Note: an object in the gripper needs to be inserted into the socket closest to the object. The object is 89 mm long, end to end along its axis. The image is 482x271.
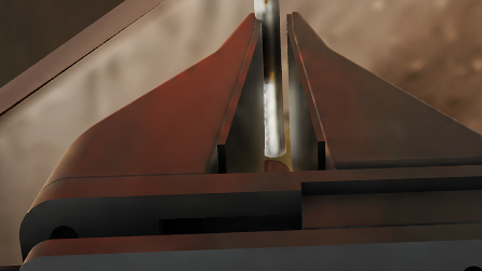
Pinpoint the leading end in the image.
(273, 150)
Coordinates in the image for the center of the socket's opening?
(273, 169)
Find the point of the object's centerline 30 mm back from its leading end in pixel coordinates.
(268, 30)
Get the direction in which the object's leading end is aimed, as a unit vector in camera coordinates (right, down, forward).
[0.00, 0.87, 0.49]
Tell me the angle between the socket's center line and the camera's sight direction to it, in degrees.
53°
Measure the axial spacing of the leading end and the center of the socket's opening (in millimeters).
1 mm
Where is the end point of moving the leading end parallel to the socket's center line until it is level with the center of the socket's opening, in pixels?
(273, 155)
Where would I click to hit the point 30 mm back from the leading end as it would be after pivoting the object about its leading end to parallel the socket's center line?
(289, 34)
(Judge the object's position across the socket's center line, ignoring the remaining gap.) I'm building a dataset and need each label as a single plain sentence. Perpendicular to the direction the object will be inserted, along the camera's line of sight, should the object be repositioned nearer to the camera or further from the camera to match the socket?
It should be repositioned nearer to the camera.
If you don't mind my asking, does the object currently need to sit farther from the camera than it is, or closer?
closer
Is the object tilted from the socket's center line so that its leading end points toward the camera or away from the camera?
toward
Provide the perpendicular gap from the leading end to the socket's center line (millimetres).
5 mm
